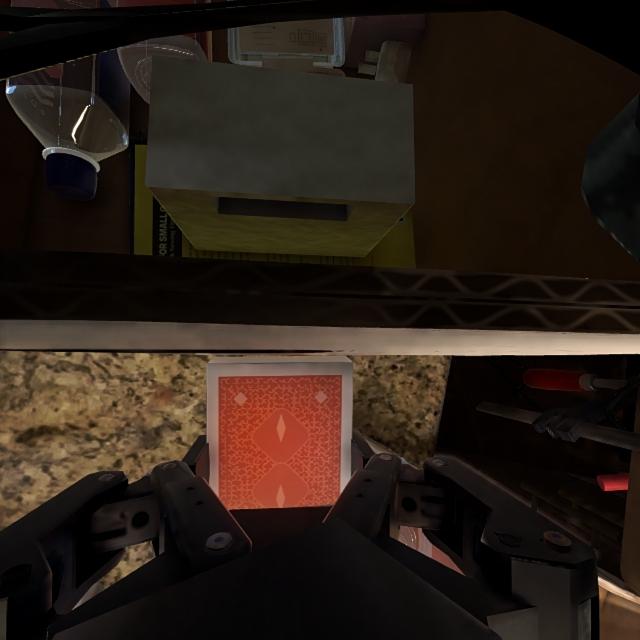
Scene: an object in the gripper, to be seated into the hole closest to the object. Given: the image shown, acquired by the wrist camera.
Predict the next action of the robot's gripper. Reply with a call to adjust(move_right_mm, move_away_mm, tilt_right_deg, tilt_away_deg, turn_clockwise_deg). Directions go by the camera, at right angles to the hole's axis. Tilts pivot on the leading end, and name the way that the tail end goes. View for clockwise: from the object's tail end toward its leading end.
adjust(0.2, 1.6, -1, -8, 1)
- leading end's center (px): (281, 359)
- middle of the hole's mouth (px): (284, 209)
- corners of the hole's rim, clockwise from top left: (210, 195), (355, 205), (346, 221), (218, 214)
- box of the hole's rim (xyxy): [210, 195, 355, 221]
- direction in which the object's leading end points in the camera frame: [0.01, -1.00, -0.06]
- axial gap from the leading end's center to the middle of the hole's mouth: 74.1 mm
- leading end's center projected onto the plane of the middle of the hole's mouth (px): (284, 208)
